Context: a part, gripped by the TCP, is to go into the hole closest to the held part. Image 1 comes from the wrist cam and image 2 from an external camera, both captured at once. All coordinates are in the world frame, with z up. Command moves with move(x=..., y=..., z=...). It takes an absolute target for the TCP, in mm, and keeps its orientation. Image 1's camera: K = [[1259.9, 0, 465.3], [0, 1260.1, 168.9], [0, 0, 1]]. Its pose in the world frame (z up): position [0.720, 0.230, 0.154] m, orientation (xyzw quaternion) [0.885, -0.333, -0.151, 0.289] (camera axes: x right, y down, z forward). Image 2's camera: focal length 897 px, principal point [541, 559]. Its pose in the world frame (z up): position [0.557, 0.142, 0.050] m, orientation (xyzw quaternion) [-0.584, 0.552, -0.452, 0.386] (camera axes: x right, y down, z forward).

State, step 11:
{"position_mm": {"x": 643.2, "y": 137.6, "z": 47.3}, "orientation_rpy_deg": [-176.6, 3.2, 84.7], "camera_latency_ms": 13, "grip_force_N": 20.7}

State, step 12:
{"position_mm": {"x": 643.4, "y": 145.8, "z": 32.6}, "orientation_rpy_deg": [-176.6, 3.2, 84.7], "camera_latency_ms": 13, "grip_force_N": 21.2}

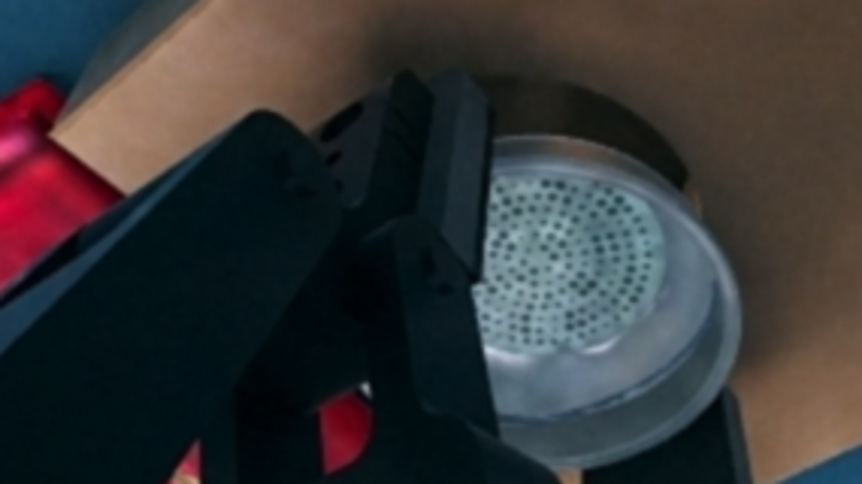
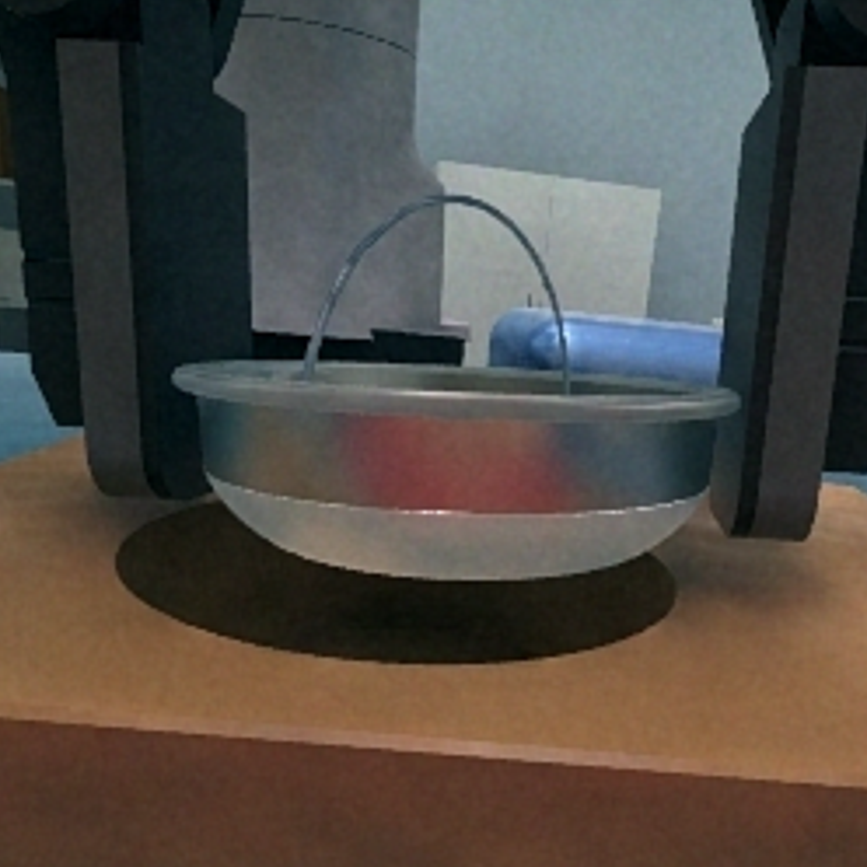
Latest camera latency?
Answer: 13 ms

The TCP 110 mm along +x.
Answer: move(x=753.4, y=145.8, z=32.6)

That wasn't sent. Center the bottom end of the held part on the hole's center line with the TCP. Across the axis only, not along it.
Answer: move(x=642.0, y=150.5, z=32.6)
